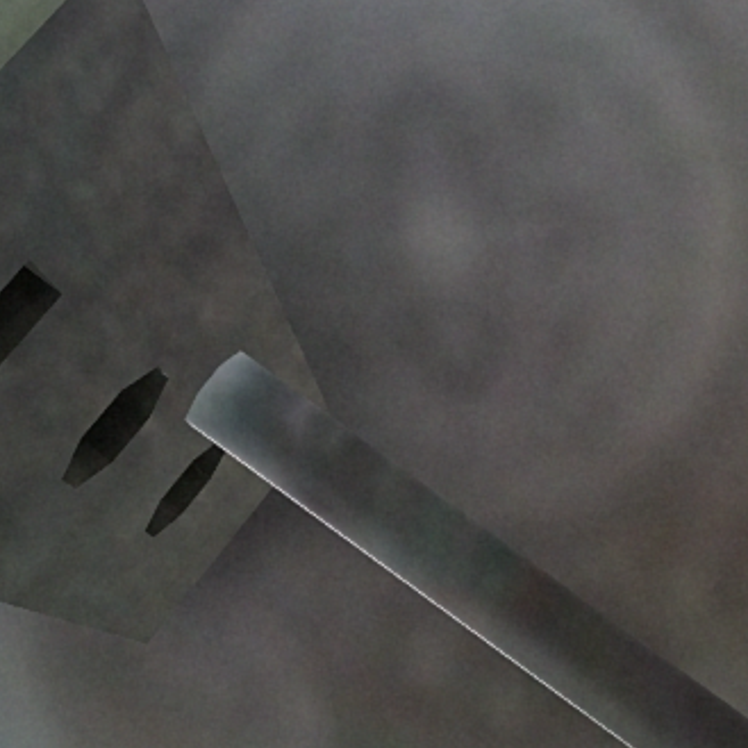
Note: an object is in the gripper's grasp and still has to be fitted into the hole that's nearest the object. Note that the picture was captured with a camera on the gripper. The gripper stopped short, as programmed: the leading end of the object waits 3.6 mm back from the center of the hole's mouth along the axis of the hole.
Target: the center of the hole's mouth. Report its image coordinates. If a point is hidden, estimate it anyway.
[116, 427]
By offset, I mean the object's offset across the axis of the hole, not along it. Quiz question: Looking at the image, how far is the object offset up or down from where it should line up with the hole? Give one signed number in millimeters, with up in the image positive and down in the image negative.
+5 mm
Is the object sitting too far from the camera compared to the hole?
No
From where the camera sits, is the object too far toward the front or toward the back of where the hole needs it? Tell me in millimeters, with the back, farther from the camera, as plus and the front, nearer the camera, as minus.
-3 mm
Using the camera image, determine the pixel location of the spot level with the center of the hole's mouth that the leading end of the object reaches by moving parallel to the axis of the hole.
[161, 347]
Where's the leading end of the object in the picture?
[215, 388]
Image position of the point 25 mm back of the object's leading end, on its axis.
[606, 672]
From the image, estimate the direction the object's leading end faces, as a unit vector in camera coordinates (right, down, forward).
[-0.82, -0.57, 0.10]
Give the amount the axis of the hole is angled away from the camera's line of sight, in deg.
74.1°
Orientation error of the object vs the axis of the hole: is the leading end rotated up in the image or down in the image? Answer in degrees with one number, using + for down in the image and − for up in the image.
0.7
